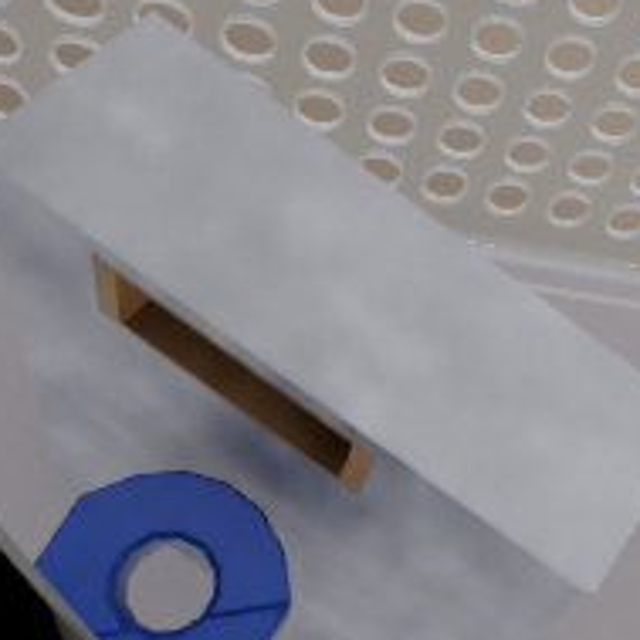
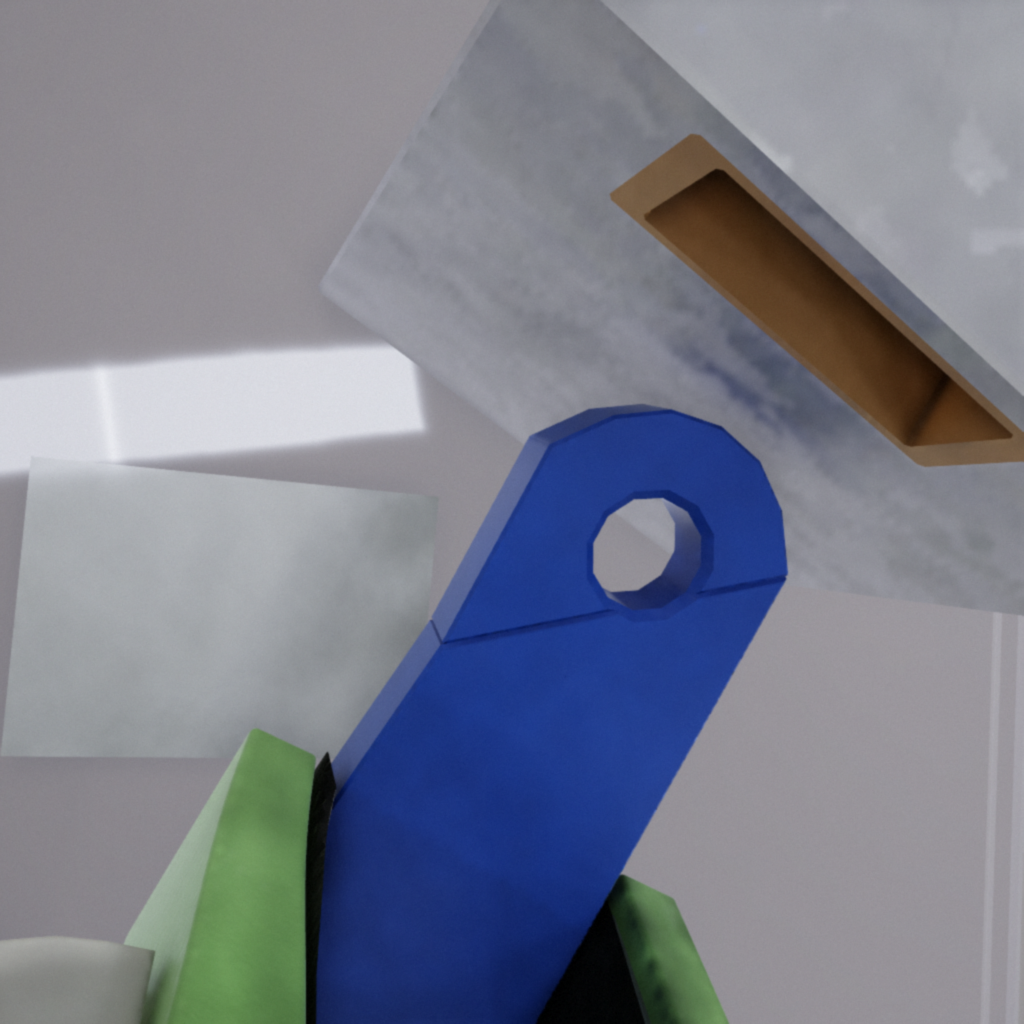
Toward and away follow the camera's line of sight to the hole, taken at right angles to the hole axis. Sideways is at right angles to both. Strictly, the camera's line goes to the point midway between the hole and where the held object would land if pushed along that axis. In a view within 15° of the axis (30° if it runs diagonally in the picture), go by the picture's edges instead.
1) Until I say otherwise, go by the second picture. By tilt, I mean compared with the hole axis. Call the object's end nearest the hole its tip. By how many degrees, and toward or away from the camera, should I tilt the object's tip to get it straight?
13 degrees, away from the camera.
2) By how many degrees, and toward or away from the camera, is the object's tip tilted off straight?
13 degrees, toward the camera.
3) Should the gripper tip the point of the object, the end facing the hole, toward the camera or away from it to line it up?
Away from it
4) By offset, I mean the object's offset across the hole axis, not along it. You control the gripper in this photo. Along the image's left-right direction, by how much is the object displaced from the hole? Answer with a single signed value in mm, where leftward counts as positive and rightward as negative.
+4 mm
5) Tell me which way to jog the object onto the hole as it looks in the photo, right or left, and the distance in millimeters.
Right, 4 millimeters
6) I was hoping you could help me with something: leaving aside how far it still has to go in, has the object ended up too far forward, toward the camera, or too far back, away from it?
back
